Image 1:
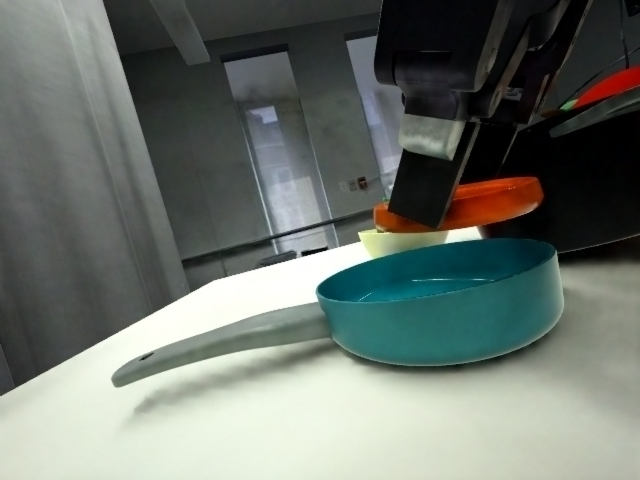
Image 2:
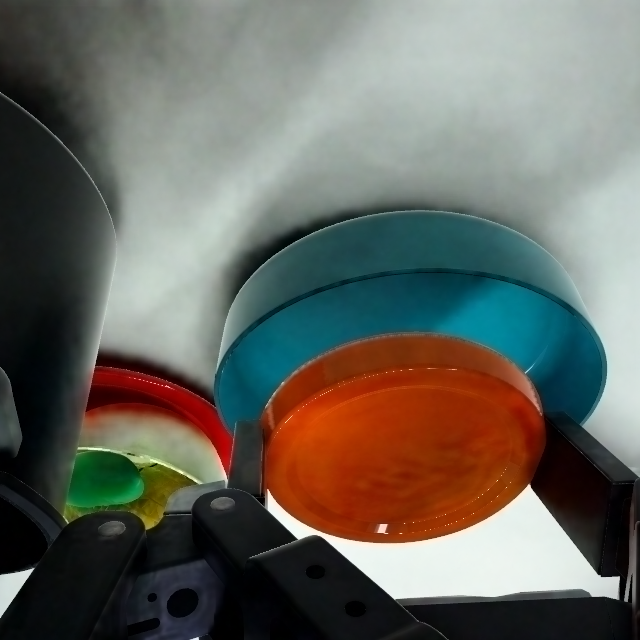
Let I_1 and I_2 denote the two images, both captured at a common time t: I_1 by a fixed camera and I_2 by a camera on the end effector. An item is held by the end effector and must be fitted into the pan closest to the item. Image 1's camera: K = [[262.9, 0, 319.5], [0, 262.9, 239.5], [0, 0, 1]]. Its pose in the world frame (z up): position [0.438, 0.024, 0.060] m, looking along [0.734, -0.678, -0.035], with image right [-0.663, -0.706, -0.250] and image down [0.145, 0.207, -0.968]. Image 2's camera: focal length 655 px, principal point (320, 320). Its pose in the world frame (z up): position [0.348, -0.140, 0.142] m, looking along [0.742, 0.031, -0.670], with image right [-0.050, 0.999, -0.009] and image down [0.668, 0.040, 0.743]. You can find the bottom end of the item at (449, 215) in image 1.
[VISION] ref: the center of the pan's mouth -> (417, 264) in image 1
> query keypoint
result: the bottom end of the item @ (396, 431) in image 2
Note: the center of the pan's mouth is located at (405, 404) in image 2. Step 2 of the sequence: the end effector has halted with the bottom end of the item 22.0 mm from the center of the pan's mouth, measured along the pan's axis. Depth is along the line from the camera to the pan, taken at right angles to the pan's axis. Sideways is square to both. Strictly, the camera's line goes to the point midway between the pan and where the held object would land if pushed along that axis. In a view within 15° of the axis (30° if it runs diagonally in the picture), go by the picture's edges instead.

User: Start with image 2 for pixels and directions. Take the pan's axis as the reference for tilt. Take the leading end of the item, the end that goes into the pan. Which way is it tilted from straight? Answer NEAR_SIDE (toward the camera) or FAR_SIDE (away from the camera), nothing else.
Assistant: FAR_SIDE
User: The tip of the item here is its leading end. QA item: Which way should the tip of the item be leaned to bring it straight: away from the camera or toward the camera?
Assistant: The tip should be leaned 5.8° toward the camera.
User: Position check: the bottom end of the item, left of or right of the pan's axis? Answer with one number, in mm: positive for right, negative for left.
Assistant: -3.1
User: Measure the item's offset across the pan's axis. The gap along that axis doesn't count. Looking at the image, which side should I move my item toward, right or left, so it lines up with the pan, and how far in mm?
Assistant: Right, 3.1 mm
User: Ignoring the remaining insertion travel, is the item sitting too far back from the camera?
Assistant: No.
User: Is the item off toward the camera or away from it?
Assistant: toward
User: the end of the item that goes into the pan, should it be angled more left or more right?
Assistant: right
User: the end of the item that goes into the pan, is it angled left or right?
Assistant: left
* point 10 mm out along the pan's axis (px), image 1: (413, 246)
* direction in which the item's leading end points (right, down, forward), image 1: [0.22, 0.96, 0.17]
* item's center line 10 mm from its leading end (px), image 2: (402, 464)
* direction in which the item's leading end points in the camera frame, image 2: [-0.07, -0.66, 0.75]
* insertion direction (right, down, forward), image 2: [0.01, -0.74, 0.67]
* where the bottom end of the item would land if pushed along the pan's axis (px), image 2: (390, 363)
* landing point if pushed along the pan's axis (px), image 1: (459, 257)
